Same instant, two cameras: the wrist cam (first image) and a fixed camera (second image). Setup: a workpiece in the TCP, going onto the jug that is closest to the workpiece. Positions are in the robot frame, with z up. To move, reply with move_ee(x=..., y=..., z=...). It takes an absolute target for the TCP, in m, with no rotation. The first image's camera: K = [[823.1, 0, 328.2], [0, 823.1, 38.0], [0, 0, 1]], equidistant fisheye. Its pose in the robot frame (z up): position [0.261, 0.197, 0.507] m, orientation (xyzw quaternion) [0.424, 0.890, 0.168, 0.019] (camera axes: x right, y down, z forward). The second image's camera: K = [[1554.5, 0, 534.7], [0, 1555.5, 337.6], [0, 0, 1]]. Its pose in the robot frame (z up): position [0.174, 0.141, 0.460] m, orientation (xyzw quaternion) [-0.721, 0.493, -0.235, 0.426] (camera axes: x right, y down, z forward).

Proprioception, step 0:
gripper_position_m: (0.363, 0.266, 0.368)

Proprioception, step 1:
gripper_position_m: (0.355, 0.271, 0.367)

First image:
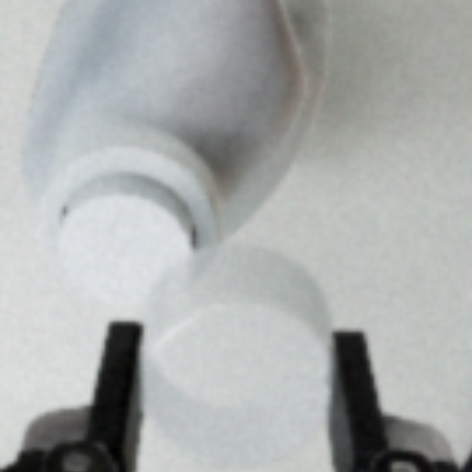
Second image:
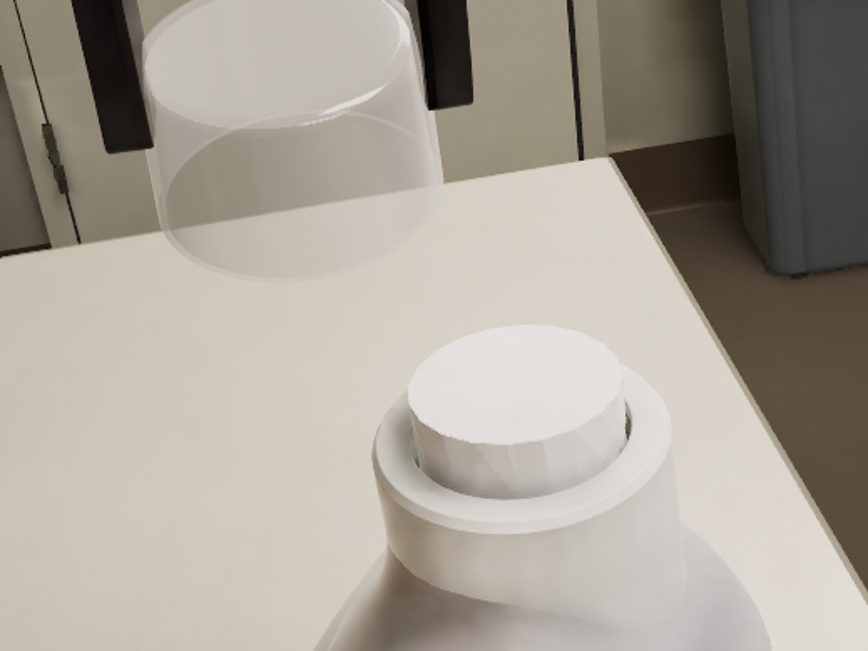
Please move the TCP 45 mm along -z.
move_ee(x=0.355, y=0.271, z=0.322)
